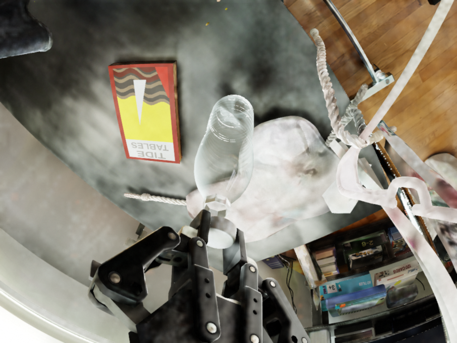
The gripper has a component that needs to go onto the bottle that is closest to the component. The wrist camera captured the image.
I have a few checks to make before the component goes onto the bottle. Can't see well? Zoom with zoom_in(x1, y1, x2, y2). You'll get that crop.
zoom_in(170, 170, 270, 270)
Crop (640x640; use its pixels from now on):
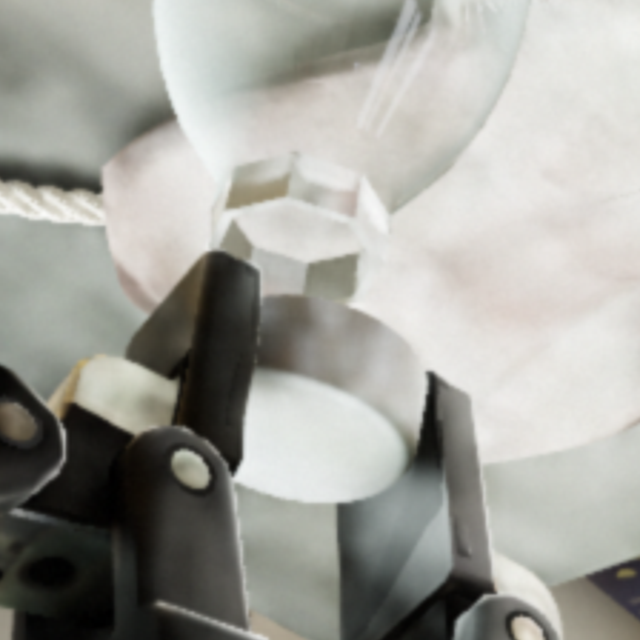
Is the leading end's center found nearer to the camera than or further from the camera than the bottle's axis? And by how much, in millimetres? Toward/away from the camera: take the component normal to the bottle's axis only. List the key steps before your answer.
Leading end at (311, 367), bottle at (293, 258)
Gap along the axis ≈ 18.9 mm
Pushed straight on, it lands at (330, 255)
Its miss has a component of 9.0 px nearer to the camera
Scale that way ≈ 4.69 px/mm
Offset = 9.0 / 4.69 = 1.9 mm
=> 1.9 mm nearer
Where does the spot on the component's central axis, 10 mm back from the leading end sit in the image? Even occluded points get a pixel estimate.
(296, 431)
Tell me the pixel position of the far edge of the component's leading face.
(300, 429)
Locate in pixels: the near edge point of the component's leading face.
(325, 297)
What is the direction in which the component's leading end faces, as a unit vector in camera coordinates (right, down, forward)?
[0.16, -0.63, 0.76]
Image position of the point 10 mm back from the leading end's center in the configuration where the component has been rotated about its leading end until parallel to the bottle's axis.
(301, 432)
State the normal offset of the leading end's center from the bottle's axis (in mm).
5.1
